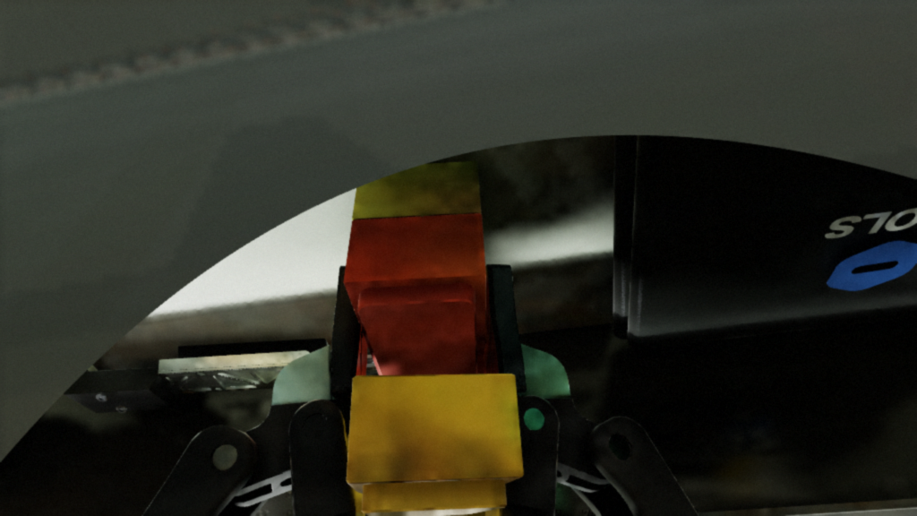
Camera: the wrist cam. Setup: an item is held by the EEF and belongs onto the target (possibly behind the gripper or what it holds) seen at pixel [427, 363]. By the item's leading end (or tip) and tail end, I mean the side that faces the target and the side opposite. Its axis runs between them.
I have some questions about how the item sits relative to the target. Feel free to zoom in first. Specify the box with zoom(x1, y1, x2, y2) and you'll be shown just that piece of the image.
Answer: zoom(290, 196, 610, 516)
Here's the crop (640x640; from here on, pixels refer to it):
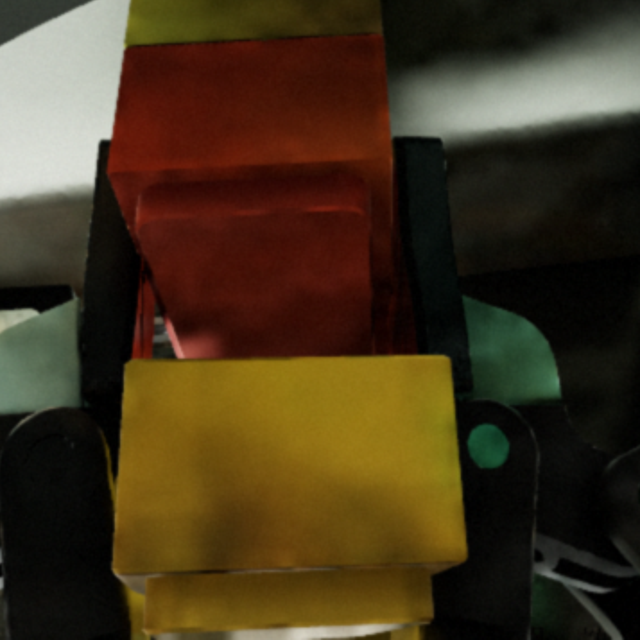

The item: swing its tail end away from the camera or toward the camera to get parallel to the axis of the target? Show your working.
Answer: If it were straight, the item would be seen about 68° from end-on
It's seen about 79° from end-on
Its tail end leans 79 - 68 = 11° away from the camera, so its leading end points toward the camera
So: toward

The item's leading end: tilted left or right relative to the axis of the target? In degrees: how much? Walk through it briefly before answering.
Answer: Leading end at (273, 423)
20 mm back along its center line: (275, 599)
If it were straight, that would be at (272, 595)
The difference has a component of 3.4 px right
At about 8.75 px/mm, that's 3.4 / 8.75 = 0.4 mm
Its tail end leans asin(0.4 / 20) = 1° that way, so its leading end points left
So: left, 1°

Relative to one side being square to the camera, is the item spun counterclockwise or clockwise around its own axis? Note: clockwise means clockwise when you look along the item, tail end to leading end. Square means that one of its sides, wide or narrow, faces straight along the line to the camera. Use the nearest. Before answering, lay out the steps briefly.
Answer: Across its leading end, its midline runs from (144, 426) to (399, 421)
Square to the camera, that would run from (144, 427) to (400, 419)
So it's rolled about 3° clockwise
So: clockwise

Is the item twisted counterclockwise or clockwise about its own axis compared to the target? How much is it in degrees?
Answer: clockwise, 8°
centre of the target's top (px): (274, 334)
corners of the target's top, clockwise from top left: (125, 218), (374, 205), (379, 416), (203, 424)
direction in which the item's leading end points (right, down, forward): [-0.04, -0.88, 0.47]
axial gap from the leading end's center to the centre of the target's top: 12.1 mm
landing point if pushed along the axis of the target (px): (274, 335)
